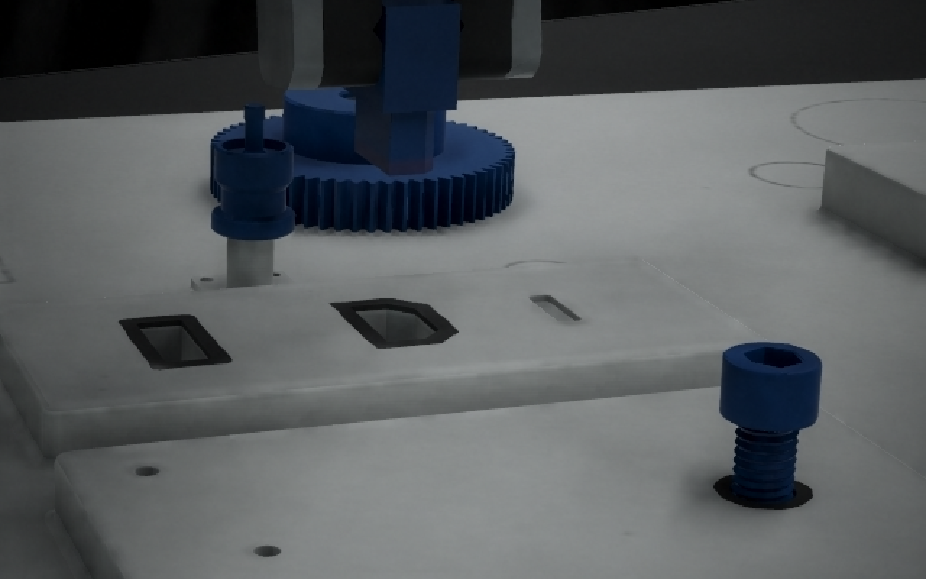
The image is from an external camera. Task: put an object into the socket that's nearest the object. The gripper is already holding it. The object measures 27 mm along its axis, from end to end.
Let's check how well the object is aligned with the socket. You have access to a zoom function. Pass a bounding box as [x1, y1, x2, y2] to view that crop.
[70, 0, 620, 550]
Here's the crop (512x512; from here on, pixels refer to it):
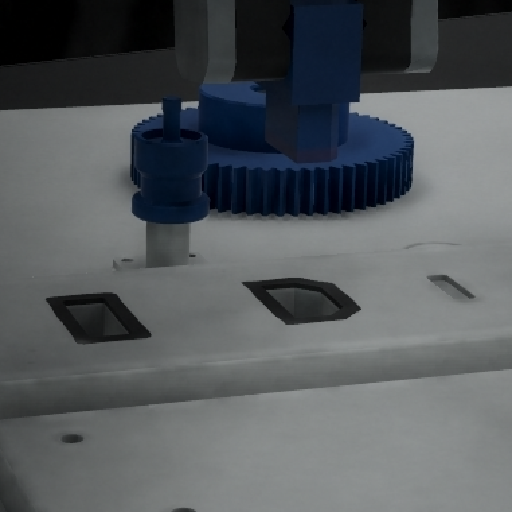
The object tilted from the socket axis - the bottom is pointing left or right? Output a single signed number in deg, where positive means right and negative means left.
0
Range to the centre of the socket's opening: 36.8 cm
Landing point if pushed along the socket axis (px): (298, 293)
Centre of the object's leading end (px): (302, 150)
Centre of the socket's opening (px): (304, 299)
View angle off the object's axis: 76°
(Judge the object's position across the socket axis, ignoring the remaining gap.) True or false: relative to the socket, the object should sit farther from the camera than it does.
False
